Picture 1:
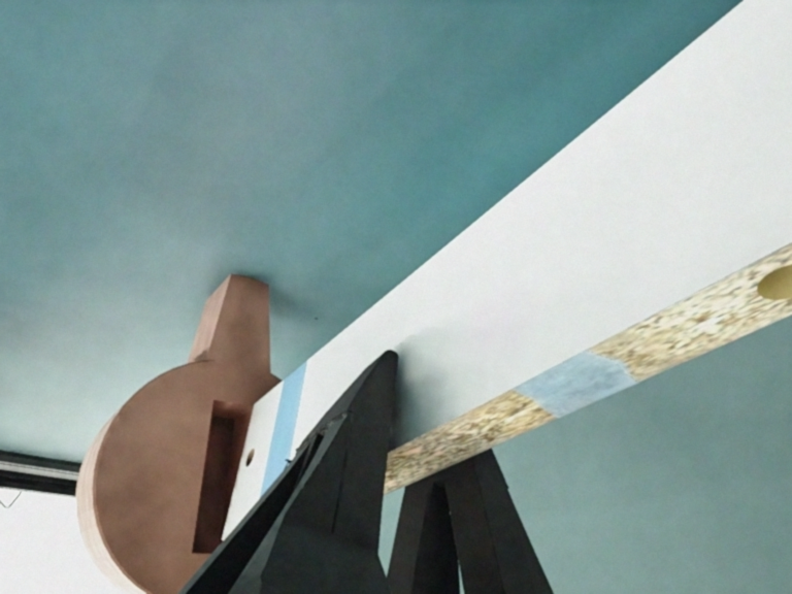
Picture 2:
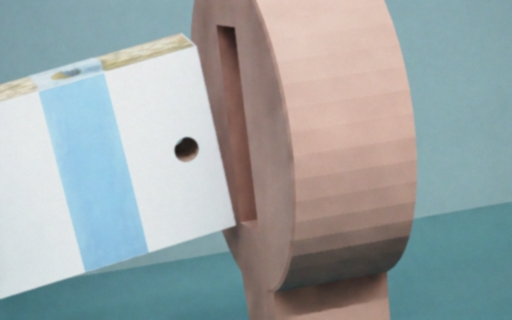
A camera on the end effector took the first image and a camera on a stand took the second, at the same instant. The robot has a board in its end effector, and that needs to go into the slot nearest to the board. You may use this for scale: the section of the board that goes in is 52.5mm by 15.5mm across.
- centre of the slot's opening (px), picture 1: (226, 474)
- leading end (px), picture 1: (257, 472)
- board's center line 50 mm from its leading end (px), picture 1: (326, 428)
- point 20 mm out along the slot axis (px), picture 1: (247, 465)
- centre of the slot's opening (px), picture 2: (237, 127)
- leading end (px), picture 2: (209, 129)
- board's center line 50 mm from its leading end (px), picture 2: (32, 182)
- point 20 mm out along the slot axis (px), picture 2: (165, 138)
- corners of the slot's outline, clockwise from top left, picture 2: (216, 24), (234, 27), (259, 232), (240, 222)
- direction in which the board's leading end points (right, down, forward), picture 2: [0.93, -0.28, 0.22]
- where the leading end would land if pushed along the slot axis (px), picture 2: (227, 126)
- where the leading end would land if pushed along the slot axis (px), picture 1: (252, 474)
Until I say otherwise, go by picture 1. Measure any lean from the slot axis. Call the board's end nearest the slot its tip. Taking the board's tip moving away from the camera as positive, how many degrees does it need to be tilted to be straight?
5°
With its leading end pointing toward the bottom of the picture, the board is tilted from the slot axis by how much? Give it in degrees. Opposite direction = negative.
6
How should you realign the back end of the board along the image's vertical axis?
Tilt it down
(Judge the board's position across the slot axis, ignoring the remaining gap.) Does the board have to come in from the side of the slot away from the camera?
Yes
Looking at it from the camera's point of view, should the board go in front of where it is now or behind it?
front
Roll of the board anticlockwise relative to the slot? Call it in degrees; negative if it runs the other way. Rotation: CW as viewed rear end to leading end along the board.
-10
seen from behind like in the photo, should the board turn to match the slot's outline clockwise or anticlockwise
anticlockwise
